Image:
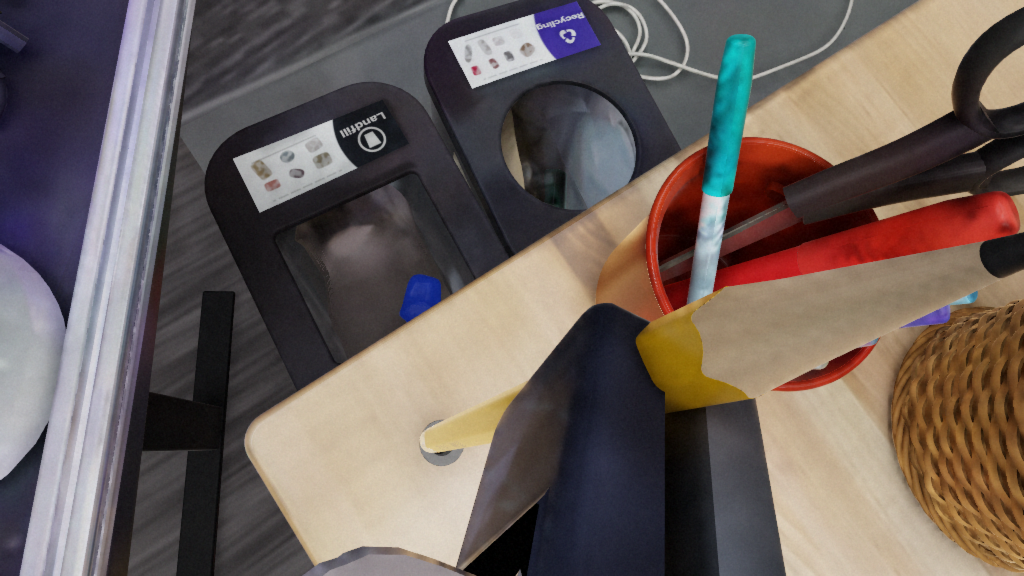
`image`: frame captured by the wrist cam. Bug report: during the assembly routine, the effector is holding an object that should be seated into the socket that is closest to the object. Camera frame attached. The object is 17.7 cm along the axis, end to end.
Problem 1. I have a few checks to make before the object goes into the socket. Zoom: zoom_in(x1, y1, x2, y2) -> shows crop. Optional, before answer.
zoom_in(380, 380, 480, 480)
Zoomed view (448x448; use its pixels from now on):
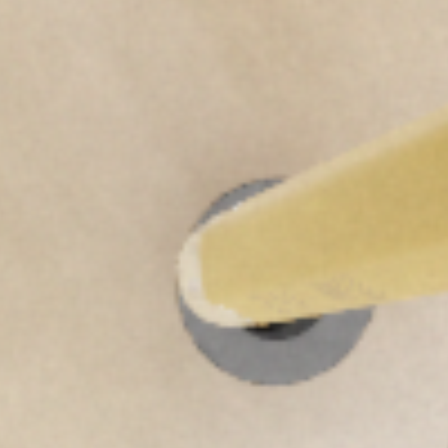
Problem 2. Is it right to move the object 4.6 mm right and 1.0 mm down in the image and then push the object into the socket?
No. Swing the object's tail end 6° left and 3° down in the image, pivoting on its leading end. Then make that move, and guide it straight in.
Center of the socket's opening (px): (278, 280)
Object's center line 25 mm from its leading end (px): (288, 251)
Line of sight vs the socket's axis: 2°
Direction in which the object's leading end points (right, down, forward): [-0.26, 0.28, 0.92]
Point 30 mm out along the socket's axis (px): (295, 283)
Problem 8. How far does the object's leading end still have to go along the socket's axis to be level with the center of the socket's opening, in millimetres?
Can't tell exactly when looking along the axis: about 20 to 44 mm. A side view would settle it.
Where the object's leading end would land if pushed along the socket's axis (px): (221, 268)
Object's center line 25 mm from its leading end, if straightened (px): (241, 271)
